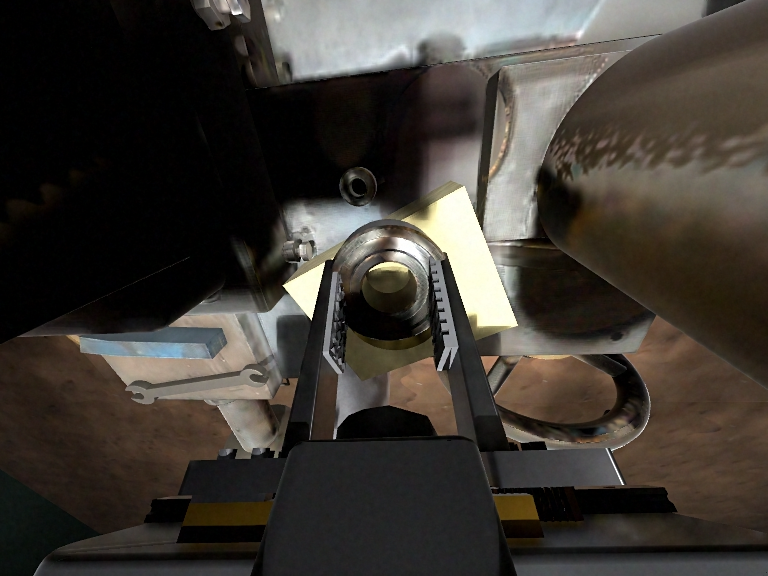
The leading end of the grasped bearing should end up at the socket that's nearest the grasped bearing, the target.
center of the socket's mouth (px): (393, 312)
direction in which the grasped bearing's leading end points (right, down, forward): [-0.01, -0.37, 0.93]
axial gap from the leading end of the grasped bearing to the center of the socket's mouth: 3 mm
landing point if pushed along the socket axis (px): (388, 269)
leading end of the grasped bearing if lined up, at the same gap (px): (393, 315)

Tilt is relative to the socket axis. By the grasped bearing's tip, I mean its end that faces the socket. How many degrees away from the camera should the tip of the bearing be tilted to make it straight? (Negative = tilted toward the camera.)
-6°

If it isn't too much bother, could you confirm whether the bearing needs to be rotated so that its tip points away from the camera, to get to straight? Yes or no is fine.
No

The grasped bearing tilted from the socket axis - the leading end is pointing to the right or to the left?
left

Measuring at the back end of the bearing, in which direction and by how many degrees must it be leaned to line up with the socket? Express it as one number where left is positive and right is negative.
+4°

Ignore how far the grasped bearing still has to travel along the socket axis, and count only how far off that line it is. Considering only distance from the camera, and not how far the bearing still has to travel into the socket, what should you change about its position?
Move it farther from the camera

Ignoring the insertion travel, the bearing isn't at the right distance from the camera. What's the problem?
It's too close to the camera.
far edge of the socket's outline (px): (390, 350)
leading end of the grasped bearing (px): (388, 272)
